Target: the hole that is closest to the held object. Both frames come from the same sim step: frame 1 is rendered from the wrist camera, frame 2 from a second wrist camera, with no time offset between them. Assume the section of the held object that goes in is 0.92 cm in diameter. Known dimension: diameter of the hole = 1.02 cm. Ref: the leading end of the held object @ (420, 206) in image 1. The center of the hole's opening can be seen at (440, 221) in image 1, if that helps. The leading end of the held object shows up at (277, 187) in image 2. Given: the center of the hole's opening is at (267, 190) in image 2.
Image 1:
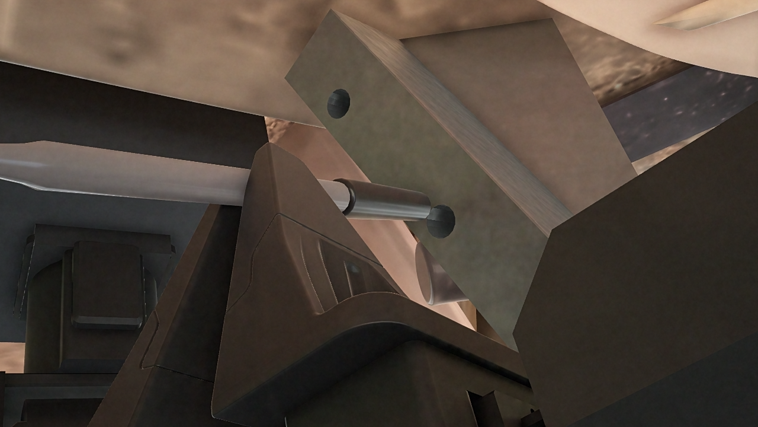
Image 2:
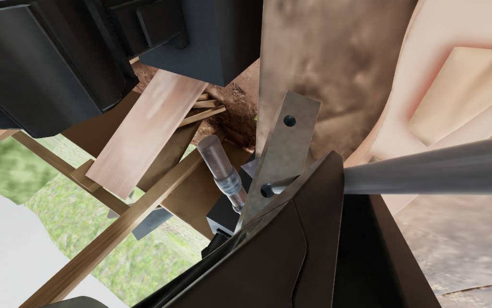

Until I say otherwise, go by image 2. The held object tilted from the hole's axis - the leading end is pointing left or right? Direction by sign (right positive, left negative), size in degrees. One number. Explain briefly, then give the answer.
Leading end at (277, 187)
50 mm back along its center line: (309, 184)
If it were straight, that would be at (308, 168)
The difference has a component of 0.1 px right
At about 2.3 px/mm, that's 0.1 / 2.3 = 0.0 mm
Its back end leans asin(0.0 / 50) = 0° that way
Final answer: 0
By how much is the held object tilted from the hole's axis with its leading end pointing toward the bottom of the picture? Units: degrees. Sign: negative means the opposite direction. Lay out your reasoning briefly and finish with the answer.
Leading end at (277, 187)
50 mm back along its center line: (309, 184)
If it were straight, that would be at (308, 168)
The difference has a component of 15.9 px toward the bottom of the picture
At about 2.37 px/mm, that's 15.9 / 2.37 = 6.7 mm
Its back end leans asin(6.7 / 50) = 8° that way, so its leading end points toward the top of the picture
Final answer: -8
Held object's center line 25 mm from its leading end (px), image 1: (376, 201)
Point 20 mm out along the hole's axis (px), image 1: (402, 215)
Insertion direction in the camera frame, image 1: [0.61, 0.09, 0.79]
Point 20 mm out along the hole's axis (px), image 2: (274, 185)
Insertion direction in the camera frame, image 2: [-0.12, 0.31, 0.94]
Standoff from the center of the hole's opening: 13.1 mm
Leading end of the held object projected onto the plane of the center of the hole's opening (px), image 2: (272, 190)
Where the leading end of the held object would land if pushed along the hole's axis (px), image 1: (444, 211)
